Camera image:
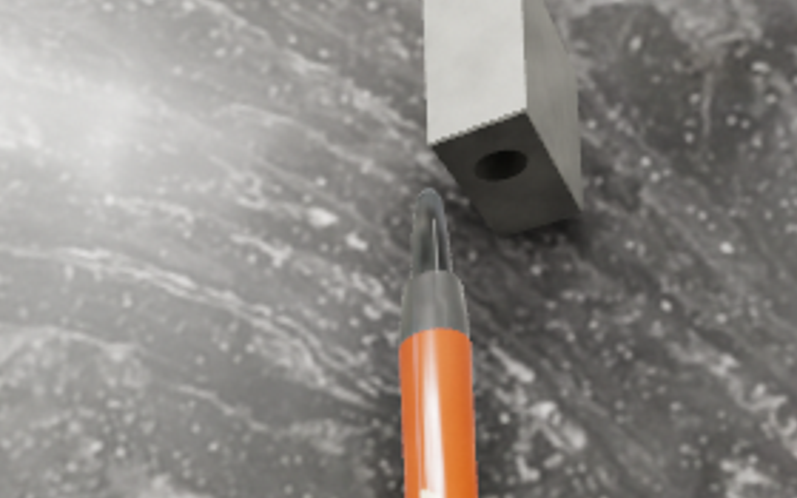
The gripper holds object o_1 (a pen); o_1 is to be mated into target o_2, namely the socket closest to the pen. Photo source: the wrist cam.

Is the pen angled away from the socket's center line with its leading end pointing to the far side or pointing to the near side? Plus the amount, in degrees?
11° to the far side

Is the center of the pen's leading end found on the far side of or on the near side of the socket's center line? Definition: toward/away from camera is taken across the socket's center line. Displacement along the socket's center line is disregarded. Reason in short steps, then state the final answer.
Leading end at [428, 191], socket at [500, 165]
Gap along the axis ≈ 6.6 mm
Pushed straight in, it lands at [426, 160]
Its miss has a component of 17.2 px to the near side
Scale that way ≈ 2.76 px/mm
Offset = 17.2 / 2.76 = 6.2 mm
Final answer: Near side

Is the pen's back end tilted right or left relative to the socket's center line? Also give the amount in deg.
1° right

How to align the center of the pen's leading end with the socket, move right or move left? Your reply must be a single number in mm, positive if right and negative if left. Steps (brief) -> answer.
Leading end at [428, 191], socket at [500, 165]
Gap along the axis ≈ 6.6 mm
Pushed straight in, it lands at [426, 160]
Its miss has a component of 73.9 px left
Scale that way ≈ 5.08 px/mm
Offset = 73.9 / 5.08 = 14.5 mm
Final answer: 14.5

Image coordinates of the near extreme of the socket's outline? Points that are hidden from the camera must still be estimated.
[500, 150]

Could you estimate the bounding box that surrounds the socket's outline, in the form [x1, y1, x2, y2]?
[473, 150, 527, 180]

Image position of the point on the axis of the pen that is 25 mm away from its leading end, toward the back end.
[432, 297]

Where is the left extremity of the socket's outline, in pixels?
[473, 170]

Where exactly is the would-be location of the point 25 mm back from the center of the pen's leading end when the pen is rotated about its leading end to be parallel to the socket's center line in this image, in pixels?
[432, 310]
